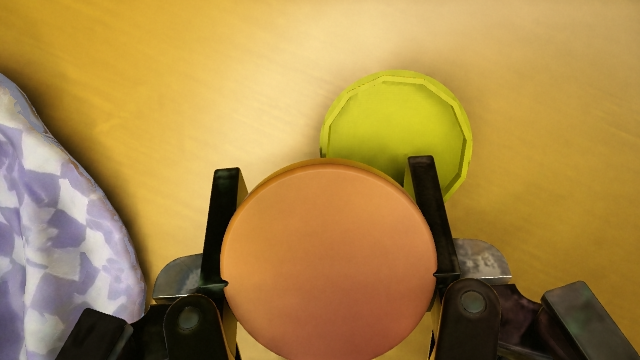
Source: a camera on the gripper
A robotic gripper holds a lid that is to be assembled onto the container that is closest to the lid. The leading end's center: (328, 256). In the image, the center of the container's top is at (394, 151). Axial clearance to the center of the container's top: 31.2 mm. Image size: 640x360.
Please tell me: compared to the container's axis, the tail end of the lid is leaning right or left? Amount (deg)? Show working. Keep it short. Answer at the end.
Leading end at (328, 256)
10 mm back along its center line: (327, 273)
If it were straight, that would be at (323, 273)
The difference has a component of 4.0 px right
At about 4.35 px/mm, that's 4.0 / 4.35 = 0.9 mm
Its tail end leans asin(0.9 / 10) = 5° that way, so its leading end points left
Answer: 5° right

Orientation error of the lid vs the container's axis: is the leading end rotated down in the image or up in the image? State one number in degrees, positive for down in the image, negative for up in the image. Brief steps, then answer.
Leading end at (328, 256)
10 mm back along its center line: (327, 273)
If it were straight, that would be at (323, 273)
The difference has a component of 0.6 px up in the image
At about 4.06 px/mm, that's 0.6 / 4.06 = 0.1 mm
Its tail end leans asin(0.1 / 10) = 1° that way, so its leading end points down in the image
Answer: +1

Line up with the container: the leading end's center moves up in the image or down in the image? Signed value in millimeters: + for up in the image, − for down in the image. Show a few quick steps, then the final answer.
Leading end at (328, 256), container at (394, 151)
Gap along the axis ≈ 31.2 mm
Pushed straight on, it lands at (339, 218)
Its miss has a component of 68.8 px down in the image
Scale that way ≈ 3.2 px/mm
Offset = 68.8 / 3.2 = 21.5 mm
Answer: +21.5

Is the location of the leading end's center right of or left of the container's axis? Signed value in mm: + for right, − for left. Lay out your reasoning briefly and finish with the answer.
Leading end at (328, 256), container at (394, 151)
Gap along the axis ≈ 31.2 mm
Pushed straight on, it lands at (339, 218)
Its miss has a component of 53.3 px left
Scale that way ≈ 3.31 px/mm
Offset = 53.3 / 3.31 = 16.1 mm
Answer: -16.1
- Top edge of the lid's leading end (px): (328, 156)
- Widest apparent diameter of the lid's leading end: 203 px
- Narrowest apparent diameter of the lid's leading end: 190 px
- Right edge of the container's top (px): (471, 152)
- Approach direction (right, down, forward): [0.13, -0.23, 0.96]
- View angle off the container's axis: 10°
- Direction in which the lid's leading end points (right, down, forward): [0.04, -0.22, 0.97]
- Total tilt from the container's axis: 5°
